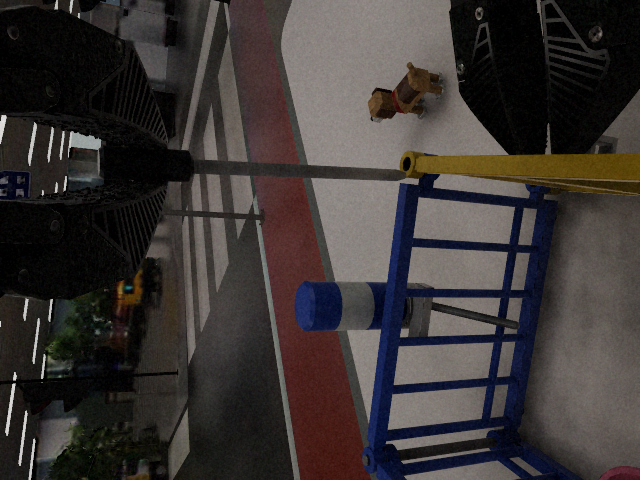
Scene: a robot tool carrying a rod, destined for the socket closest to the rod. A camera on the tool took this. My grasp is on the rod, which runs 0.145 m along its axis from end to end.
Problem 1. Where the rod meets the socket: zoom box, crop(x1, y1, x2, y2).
crop(330, 120, 430, 220)
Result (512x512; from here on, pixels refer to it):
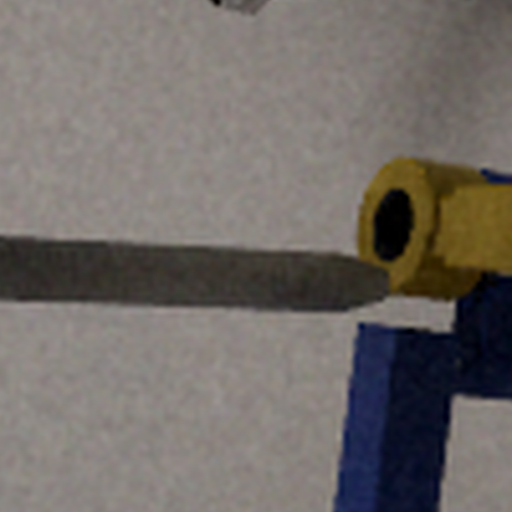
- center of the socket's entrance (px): [392, 225]
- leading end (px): [380, 285]
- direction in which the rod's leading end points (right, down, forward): [0.88, -0.03, 0.47]
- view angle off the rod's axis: 52 deg
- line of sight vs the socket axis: 57 deg
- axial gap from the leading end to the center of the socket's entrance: 2 mm
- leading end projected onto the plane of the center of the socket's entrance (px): [396, 286]
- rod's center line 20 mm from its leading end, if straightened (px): [207, 264]

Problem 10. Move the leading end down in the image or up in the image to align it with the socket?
up

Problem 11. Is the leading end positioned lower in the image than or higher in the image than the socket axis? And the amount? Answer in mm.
6 mm lower

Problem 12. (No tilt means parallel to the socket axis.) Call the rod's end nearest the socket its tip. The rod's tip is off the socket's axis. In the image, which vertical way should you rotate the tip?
Down

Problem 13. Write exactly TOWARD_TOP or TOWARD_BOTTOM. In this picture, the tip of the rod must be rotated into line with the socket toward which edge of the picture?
TOWARD_BOTTOM

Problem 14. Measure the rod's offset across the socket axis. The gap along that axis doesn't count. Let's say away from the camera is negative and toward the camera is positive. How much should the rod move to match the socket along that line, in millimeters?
-3 mm

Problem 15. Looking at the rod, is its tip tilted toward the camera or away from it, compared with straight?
away
